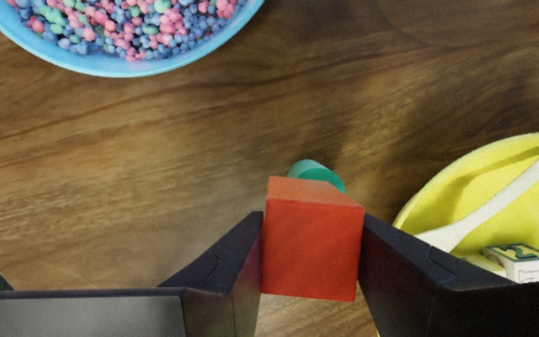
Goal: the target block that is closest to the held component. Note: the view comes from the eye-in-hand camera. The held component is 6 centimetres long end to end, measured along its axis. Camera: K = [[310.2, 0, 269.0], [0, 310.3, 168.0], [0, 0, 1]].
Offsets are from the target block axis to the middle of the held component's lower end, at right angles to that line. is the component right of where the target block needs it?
no

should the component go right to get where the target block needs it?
yes

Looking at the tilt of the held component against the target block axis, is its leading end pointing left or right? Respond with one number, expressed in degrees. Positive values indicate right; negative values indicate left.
0

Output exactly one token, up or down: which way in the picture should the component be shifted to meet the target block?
up

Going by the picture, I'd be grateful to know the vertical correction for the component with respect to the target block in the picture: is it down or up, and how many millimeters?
Up, 5 mm

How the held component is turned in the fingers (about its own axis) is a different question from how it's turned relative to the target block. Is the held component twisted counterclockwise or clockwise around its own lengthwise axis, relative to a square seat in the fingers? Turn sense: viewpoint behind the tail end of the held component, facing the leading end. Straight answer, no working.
clockwise

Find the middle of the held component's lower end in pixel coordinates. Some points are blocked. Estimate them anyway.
(296, 208)

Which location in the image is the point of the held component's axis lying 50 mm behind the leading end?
(308, 239)

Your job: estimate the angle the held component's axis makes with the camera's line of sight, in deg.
13°

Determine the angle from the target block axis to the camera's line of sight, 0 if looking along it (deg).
13°

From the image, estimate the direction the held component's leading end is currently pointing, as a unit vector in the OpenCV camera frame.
[0.01, -0.08, 1.00]

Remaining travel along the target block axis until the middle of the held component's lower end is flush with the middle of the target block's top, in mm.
Unclear when looking along the axis: roughly 0 to 16 mm. A look from the side would settle it.

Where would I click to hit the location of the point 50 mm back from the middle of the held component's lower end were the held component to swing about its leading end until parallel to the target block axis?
(309, 240)

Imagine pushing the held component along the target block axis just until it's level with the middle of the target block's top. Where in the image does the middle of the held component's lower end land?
(294, 202)

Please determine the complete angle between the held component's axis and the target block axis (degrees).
1°
